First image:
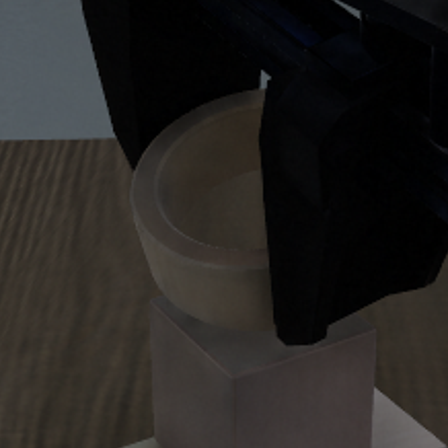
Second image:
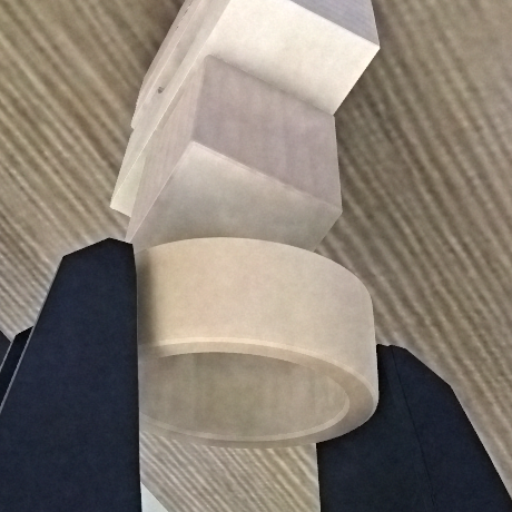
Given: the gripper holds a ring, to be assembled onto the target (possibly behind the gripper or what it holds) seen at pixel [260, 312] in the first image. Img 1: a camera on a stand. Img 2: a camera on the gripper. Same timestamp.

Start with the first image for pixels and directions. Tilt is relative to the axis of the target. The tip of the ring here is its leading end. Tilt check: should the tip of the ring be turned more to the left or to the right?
left
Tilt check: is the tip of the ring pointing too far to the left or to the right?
right
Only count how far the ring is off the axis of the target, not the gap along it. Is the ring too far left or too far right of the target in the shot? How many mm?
Right, 2 mm
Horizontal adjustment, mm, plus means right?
-2 mm
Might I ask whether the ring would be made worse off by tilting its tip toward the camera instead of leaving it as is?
No
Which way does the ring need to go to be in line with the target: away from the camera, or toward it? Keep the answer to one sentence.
It needs to go away from the camera.
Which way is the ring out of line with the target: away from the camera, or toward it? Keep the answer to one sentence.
It is out of line toward the camera.
